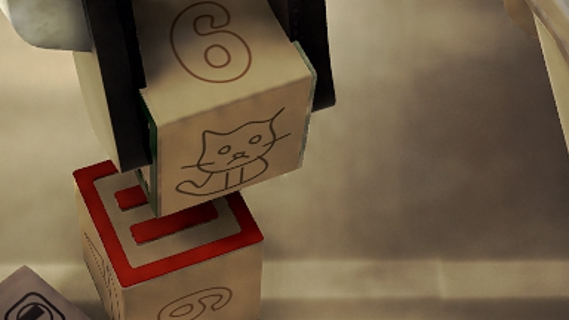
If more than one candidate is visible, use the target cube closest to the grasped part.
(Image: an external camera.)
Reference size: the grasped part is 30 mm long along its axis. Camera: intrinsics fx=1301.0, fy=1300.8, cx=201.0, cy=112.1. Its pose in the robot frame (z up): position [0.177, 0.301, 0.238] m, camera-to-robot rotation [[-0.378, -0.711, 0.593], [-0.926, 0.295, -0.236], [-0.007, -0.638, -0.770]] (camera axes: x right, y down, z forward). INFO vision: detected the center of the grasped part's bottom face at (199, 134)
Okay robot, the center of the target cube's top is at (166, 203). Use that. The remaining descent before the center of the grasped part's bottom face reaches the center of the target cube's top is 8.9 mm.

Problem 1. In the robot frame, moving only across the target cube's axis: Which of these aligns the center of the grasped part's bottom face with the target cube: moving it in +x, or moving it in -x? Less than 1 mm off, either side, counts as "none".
-x

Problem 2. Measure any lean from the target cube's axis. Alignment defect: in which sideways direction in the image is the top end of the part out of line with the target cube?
Right

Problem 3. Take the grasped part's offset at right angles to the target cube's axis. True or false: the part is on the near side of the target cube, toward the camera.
False

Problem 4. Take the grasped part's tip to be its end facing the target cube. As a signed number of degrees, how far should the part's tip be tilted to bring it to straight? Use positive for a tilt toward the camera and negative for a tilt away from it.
+4°

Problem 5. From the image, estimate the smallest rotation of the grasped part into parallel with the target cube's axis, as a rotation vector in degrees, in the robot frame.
[0, 5, 0]

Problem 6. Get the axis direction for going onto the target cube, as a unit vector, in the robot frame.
[0.00, 0.00, -1.00]

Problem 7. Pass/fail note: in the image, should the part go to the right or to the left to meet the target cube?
To the left

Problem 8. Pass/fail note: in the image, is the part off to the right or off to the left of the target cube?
Off to the right

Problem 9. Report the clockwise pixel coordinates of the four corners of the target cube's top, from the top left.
(70, 170), (206, 126), (266, 239), (121, 289)

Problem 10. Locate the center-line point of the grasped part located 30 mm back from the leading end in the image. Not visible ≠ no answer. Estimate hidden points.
(204, 37)

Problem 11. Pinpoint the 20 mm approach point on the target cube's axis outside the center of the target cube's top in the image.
(163, 140)

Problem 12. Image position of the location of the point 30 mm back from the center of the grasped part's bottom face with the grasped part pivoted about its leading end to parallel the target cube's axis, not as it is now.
(198, 28)

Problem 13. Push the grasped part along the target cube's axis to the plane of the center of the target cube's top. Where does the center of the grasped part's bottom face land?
(200, 162)
